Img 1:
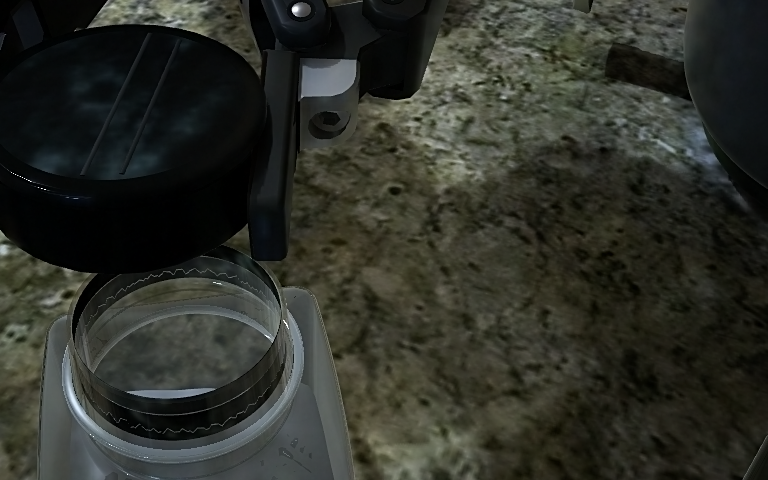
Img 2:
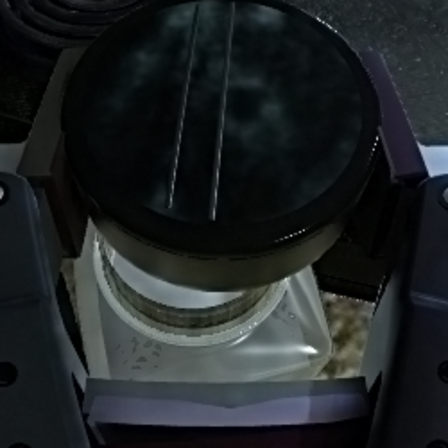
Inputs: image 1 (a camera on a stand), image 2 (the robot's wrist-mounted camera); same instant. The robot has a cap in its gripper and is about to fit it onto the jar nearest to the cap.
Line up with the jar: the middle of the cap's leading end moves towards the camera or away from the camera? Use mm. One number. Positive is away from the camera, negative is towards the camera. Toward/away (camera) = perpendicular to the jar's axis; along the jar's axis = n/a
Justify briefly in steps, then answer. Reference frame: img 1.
Img 1: lower end at x=132, y=178, jar at x=177, y=313
Img 2: lower end at x=220, y=157, jar at x=191, y=222
Let g be the gap along the axis, d the offset away from img 1's camera, and s the offset to the right in img 1
s ≈ -4.7 mm
In img 1 it looks 28.2 mm out along the axis: 0.65 g + 0.76 d + 0.01 s = 28.2
In img 2 it looks 12.3 mm out along the axis: 0.45 g - 0.87 d - 0.2 s = 12.3
Solving: g = 36.6 mm, d = 5.9 mm
Final answer: -5.9

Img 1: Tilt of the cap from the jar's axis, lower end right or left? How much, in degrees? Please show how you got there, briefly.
Lower end at x=132, y=178
10 mm back along its center line: x=126, y=139
If it were straight, that would be at x=125, y=140
The difference has a component of 0.8 px right
At about 5.31 px/mm, that's 0.8 / 5.31 = 0.2 mm
Its top leans asin(0.2 / 10) = 1° that way, so its lower end points left
Final answer: Left, 1°

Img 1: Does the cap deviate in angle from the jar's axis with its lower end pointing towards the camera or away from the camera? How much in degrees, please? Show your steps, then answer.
If it were straight, the cap would be seen about 48° from end-on
It's seen about 50° from end-on
Its top leans 50 - 48 = 2° away from the camera, so its lower end points towards the camera
Final answer: Towards, 2°

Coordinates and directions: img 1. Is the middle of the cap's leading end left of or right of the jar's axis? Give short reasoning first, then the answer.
Lower end at x=132, y=178, jar at x=177, y=313
Gap along the axis ≈ 36.4 mm
Pushed straight on, it lands at x=153, y=297
Its miss has a component of 21.6 px left
Scale that way ≈ 4.57 px/mm
Offset = 21.6 / 4.57 = 4.7 mm
Final answer: Left
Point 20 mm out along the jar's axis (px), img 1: x=168, y=251
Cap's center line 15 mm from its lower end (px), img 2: x=221, y=111
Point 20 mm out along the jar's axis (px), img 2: x=190, y=181
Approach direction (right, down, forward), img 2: [-0.05, 0.64, 0.77]
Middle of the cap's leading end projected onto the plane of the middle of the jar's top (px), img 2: x=216, y=238
